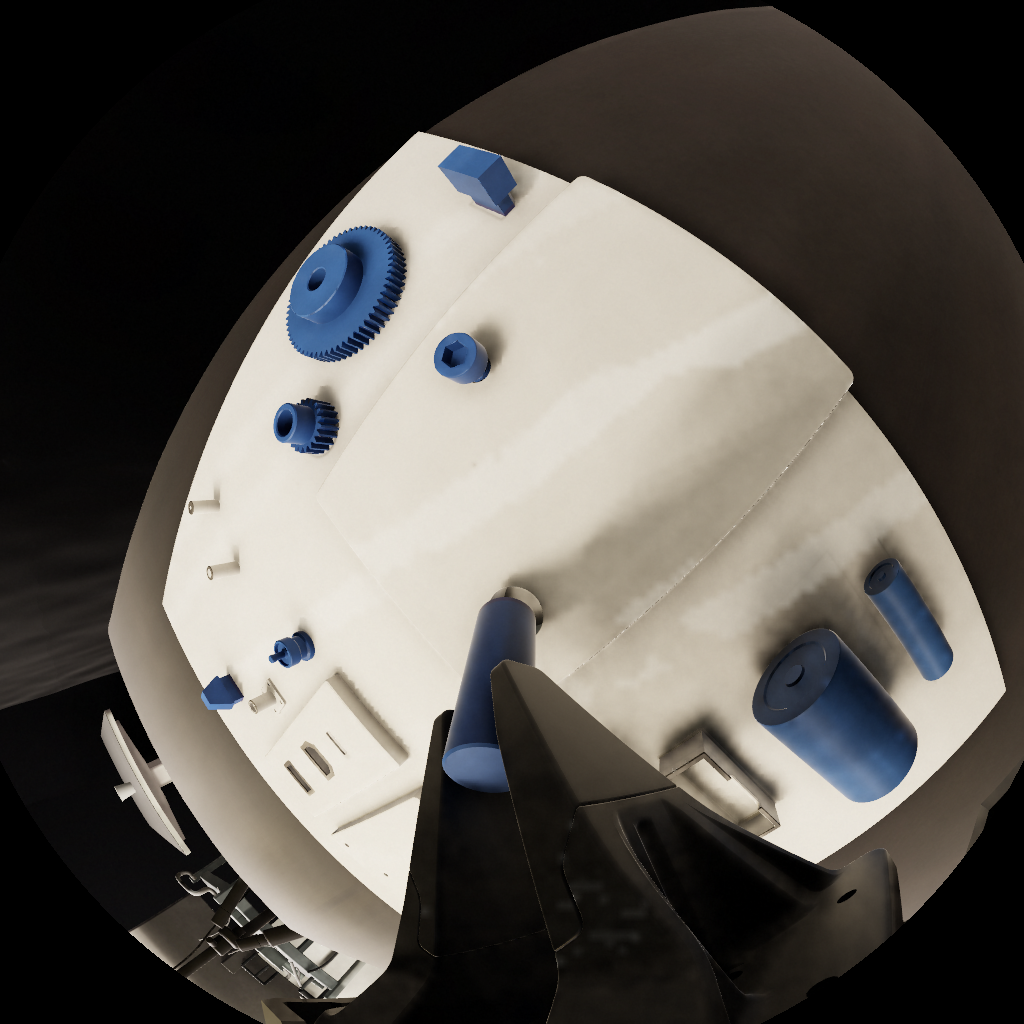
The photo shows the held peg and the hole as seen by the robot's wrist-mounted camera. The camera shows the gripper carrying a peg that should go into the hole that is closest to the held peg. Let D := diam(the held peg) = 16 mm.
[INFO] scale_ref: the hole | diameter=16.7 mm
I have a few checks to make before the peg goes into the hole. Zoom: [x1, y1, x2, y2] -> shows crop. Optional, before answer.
[280, 530, 610, 860]
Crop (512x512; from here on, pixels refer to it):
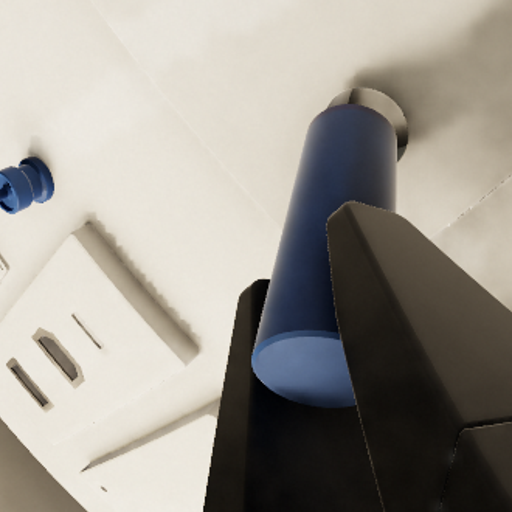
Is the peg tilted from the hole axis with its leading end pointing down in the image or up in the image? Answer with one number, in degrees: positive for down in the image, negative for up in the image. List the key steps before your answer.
Leading end at (351, 141)
30 mm back along its center line: (336, 261)
If it were straight, that would be at (273, 210)
The difference has a component of 47.3 px down in the image
At about 6.38 px/mm, that's 47.3 / 6.38 = 7.4 mm
Its tail end leans asin(7.4 / 30) = 14° that way, so its leading end points up in the image
Answer: -14
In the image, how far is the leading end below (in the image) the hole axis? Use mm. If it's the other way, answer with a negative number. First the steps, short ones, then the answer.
Leading end at (351, 141), hole at (364, 131)
Gap along the axis ≈ 7.1 mm
Pushed straight in, it lands at (364, 129)
Its miss has a component of 2.0 px up in the image
Scale that way ≈ 5.03 px/mm
Offset = 2.0 / 5.03 = 0.4 mm
Answer: -0.4
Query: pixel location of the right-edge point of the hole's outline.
(408, 136)
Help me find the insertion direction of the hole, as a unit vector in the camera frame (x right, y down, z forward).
[0.33, -0.06, 0.94]
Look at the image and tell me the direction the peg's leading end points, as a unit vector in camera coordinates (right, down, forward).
[0.06, -0.31, 0.95]
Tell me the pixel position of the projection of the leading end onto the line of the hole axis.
(351, 143)
